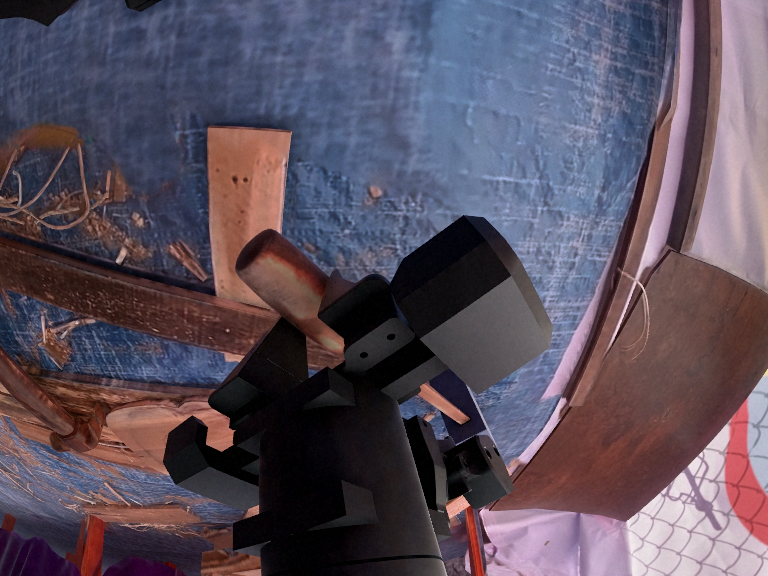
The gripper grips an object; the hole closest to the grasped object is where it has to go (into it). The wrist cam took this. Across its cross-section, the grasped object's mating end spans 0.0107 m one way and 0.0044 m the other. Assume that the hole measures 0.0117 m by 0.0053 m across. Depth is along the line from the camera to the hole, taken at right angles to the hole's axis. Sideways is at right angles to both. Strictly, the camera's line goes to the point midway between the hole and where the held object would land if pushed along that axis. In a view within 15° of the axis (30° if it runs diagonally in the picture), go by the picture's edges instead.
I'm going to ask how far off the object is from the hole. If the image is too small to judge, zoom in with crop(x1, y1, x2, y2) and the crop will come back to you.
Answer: crop(420, 360, 520, 460)
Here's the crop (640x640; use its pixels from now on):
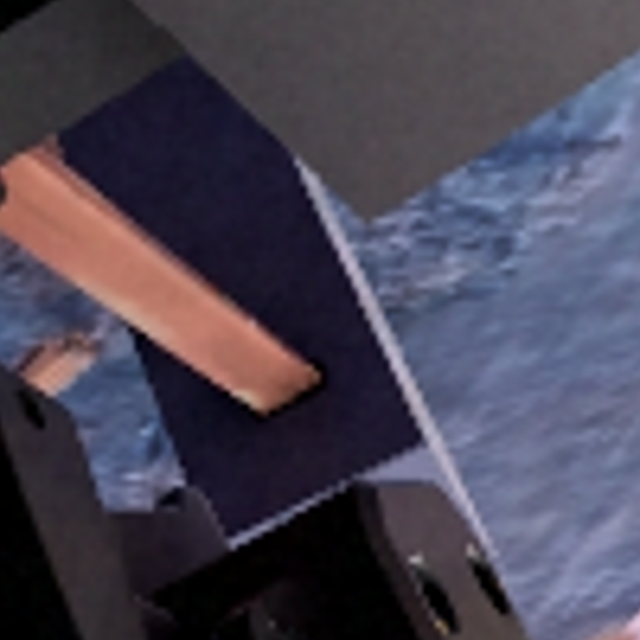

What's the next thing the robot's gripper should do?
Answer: Tilt the object's back end 9.1 degrees right and 2.1 degrees away from the camera, pivoting on its leading end. Move the object 2 mm away from the camera. Then guide it straight in.

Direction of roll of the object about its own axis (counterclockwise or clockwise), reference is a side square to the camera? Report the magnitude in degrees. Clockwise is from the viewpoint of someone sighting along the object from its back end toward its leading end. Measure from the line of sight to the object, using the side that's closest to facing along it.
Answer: clockwise, 24.2 degrees
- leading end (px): (292, 394)
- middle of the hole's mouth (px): (288, 390)
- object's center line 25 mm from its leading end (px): (221, 339)
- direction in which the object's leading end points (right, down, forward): [0.57, 0.59, 0.58]
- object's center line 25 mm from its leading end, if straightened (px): (241, 318)
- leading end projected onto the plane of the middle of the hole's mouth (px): (296, 400)
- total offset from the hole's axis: 2 mm
